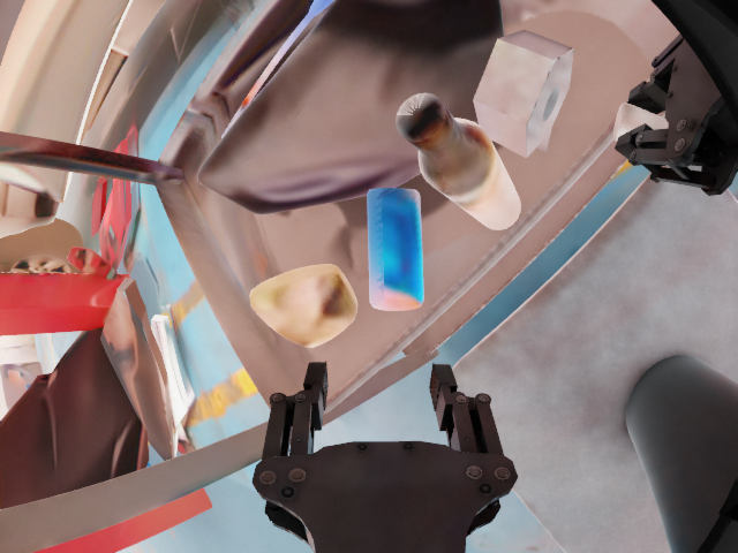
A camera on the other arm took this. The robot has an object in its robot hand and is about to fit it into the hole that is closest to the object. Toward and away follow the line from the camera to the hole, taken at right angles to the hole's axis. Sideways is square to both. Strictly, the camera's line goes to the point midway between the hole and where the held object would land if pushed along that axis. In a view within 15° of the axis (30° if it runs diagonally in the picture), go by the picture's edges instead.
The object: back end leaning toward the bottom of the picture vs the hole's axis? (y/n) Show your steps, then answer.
Leading end at x=618, y=121
10 mm back along its center line: x=634, y=127
If it were straight, that would be at x=633, y=130
The difference has a component of 2.8 px toward the top of the picture
At about 1.66 px/mm, that's 2.8 / 1.66 = 1.7 mm
Its back end leans asin(1.7 / 10) = 10° that way, so its leading end points toward the bottom of the picture
Answer: no

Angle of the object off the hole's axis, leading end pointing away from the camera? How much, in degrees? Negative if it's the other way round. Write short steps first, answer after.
If it were straight, the object would be seen about 88° from end-on
It's seen about 100° from end-on
Its back end leans 100 - 88 = 12° further from the camera, so its leading end points nearer to the camera
Answer: -12

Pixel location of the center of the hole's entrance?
x=551, y=103

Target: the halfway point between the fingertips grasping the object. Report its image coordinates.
x=630, y=128

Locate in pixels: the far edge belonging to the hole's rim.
x=555, y=104

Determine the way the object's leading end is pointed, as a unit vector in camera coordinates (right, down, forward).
[-0.87, -0.34, 0.36]

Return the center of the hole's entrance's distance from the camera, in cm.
22.6 cm

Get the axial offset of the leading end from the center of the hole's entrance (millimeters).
40.3 mm

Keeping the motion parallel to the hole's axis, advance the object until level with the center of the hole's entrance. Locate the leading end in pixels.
x=556, y=89
